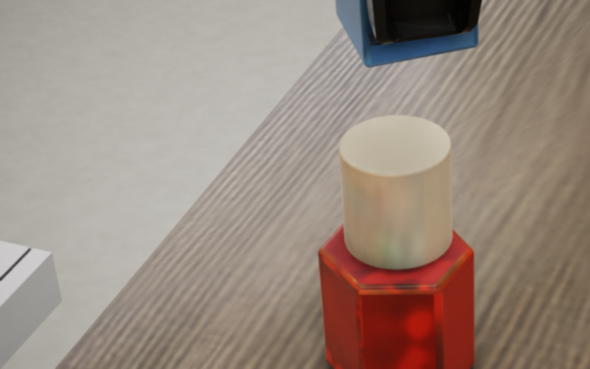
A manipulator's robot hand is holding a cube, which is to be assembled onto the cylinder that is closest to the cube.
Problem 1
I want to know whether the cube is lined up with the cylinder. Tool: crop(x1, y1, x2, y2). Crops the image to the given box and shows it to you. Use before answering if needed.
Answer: crop(230, 0, 530, 300)
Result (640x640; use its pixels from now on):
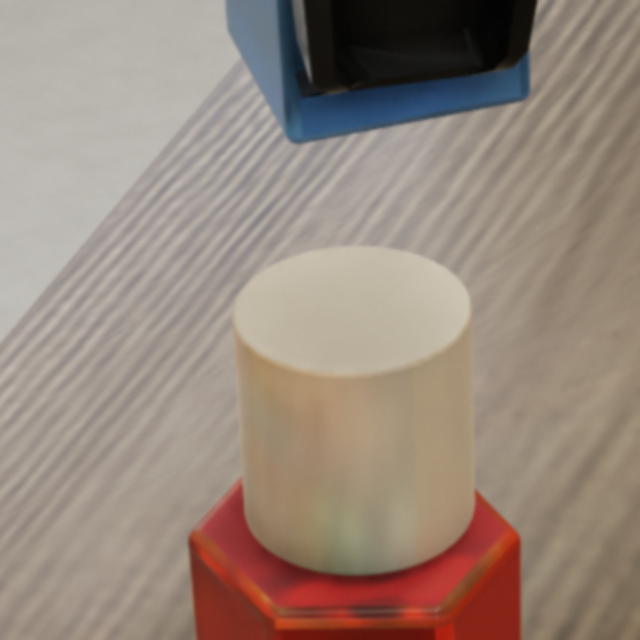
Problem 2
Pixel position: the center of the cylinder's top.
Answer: x=351, y=306
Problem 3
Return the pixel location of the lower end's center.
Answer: x=376, y=66
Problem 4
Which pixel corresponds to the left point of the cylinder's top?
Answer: x=230, y=311
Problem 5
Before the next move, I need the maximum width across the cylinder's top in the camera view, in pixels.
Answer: 240
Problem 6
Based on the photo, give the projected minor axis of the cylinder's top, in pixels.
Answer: 128
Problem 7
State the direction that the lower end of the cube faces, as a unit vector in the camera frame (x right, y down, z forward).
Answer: [0.09, 0.82, 0.56]
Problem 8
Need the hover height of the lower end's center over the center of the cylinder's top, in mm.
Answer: 30.5
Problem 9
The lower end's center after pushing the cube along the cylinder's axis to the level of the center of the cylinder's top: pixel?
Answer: x=383, y=292
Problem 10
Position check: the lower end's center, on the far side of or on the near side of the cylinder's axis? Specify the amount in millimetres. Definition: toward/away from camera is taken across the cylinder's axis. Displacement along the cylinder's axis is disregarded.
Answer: 2.9 mm to the far side
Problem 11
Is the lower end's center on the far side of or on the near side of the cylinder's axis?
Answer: far side
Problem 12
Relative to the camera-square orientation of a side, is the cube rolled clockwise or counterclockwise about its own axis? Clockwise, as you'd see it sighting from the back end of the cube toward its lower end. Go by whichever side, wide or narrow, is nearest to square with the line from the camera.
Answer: counterclockwise
